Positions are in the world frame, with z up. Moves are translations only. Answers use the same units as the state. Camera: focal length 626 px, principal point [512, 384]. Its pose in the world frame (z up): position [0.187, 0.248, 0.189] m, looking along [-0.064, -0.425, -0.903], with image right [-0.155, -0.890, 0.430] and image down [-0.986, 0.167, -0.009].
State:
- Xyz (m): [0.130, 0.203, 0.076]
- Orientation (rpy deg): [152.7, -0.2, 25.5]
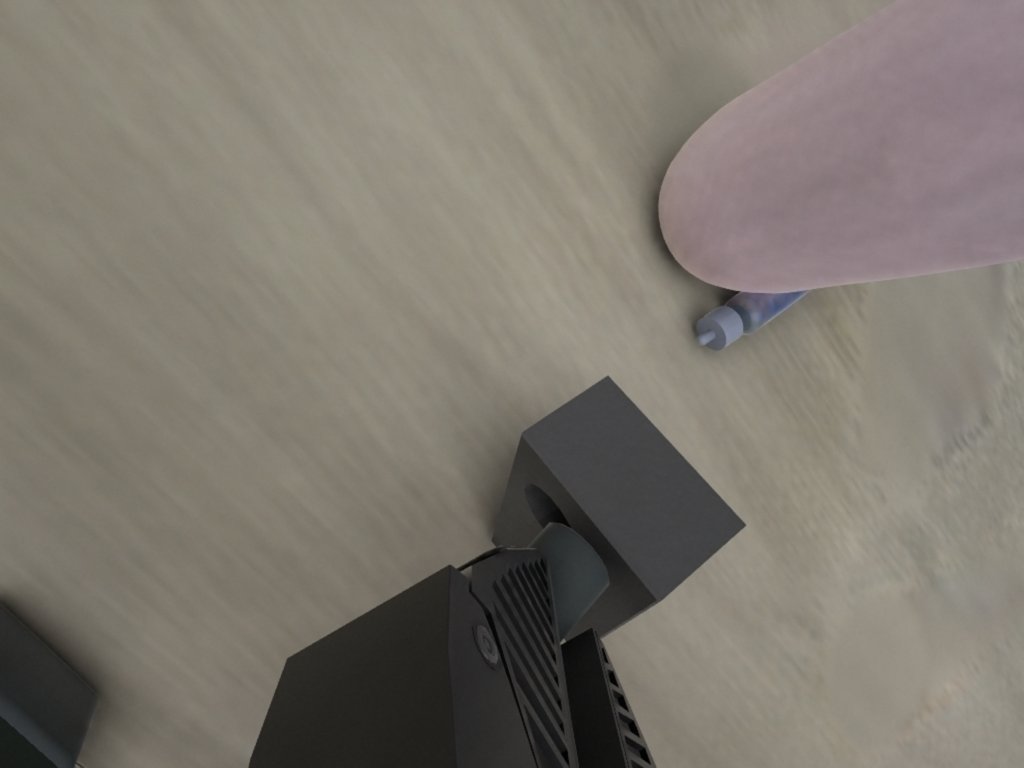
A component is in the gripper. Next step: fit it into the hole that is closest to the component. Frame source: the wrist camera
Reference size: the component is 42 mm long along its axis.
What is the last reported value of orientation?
[152.7, -0.2, 25.5]

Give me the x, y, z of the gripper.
[0.130, 0.203, 0.076]
